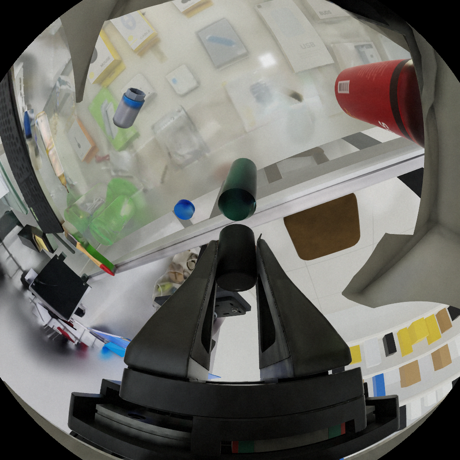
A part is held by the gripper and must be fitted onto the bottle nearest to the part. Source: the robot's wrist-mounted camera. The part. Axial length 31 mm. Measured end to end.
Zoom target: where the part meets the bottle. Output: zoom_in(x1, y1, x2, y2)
zoom_in(160, 170, 290, 300)
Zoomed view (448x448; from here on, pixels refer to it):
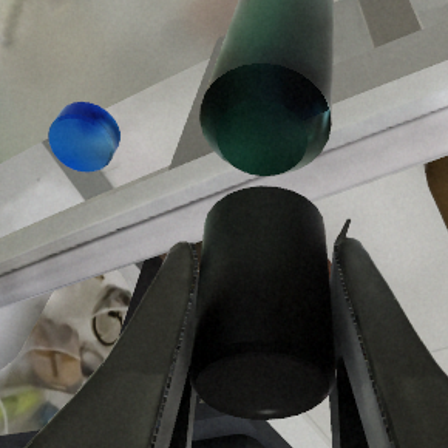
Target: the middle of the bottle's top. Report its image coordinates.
[261, 139]
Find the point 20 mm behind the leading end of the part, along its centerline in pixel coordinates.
[263, 324]
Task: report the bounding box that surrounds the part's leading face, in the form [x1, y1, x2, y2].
[204, 185, 325, 271]
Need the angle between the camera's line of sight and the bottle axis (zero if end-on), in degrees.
34
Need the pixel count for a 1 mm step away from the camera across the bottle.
4.0
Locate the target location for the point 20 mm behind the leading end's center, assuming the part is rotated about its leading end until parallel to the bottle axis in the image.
[250, 319]
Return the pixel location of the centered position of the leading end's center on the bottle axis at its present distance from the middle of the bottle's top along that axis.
[244, 228]
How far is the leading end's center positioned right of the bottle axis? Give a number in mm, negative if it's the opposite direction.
3.4
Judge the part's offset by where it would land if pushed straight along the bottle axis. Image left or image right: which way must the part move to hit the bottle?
Image left
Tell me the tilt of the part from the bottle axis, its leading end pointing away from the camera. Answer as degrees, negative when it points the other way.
-3
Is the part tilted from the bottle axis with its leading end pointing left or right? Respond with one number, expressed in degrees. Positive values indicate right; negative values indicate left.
-6
